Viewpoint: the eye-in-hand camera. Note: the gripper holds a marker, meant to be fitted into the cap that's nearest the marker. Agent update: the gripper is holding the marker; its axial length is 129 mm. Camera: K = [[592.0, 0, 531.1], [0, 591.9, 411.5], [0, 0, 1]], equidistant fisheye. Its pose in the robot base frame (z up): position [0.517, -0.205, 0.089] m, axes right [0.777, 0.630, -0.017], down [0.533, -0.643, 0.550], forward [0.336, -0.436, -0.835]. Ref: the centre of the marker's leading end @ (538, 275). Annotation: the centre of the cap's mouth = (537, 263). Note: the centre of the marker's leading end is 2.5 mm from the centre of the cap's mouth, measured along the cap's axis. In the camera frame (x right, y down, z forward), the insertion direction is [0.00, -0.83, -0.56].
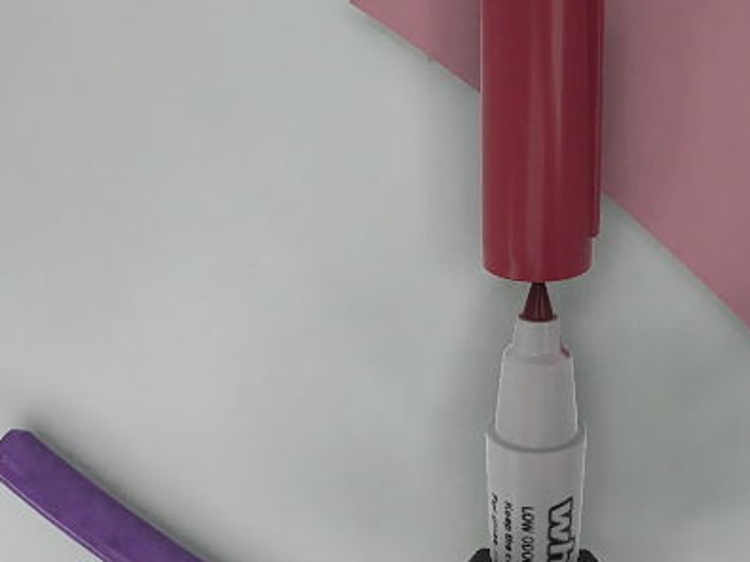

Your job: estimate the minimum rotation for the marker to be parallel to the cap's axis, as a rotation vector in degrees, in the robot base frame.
[5, 4, 1]
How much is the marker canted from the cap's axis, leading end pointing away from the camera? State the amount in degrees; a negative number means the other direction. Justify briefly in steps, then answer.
Leading end at (538, 275)
50 mm back along its center line: (533, 546)
If it were straight, that would be at (537, 525)
The difference has a component of 21.7 px toward the camera
At about 3.79 px/mm, that's 21.7 / 3.79 = 5.7 mm
Its rear end leans asin(5.7 / 50) = 7° that way, so its leading end points away from the camera
So: 7
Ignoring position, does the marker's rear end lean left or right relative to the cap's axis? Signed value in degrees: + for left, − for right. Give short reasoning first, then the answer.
Leading end at (538, 275)
50 mm back along its center line: (533, 546)
If it were straight, that would be at (537, 525)
The difference has a component of 3.6 px left
At about 5.32 px/mm, that's 3.6 / 5.32 = 0.7 mm
Its rear end leans asin(0.7 / 50) = 1° that way, so its leading end points right
So: 1
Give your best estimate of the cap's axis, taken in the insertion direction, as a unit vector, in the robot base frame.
[-0.63, 0.77, 0.01]
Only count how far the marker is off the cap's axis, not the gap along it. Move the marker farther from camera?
No
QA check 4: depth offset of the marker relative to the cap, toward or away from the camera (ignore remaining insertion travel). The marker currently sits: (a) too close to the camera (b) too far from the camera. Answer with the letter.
b
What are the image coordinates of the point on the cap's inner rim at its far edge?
(537, 248)
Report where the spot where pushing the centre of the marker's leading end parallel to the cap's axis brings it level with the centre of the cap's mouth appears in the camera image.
(538, 259)
